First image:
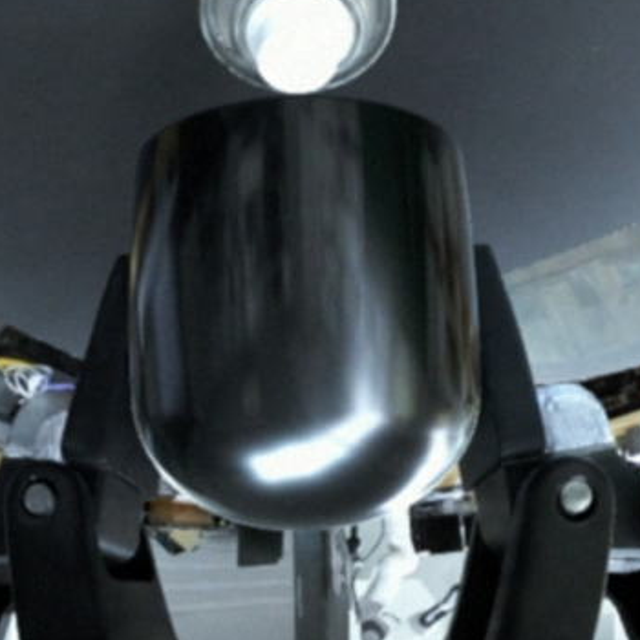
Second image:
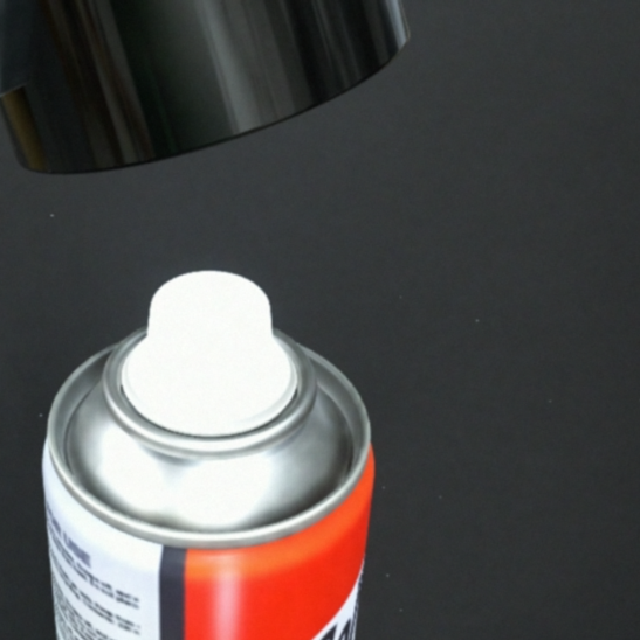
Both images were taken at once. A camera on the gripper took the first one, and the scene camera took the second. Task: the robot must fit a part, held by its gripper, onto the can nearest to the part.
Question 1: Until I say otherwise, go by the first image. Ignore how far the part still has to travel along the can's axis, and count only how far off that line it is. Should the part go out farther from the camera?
No

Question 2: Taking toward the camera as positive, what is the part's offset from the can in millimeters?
-0.9 mm

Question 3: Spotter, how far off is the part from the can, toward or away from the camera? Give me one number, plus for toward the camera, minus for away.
-0.9 mm

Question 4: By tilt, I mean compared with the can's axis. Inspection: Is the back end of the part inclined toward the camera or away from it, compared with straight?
The back end is inclined 22.4° away from the camera.

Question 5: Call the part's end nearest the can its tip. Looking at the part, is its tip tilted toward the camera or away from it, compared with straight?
toward

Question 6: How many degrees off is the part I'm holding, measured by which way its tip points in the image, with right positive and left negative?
-1.5°

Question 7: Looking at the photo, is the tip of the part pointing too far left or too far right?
It's pointing too far left.
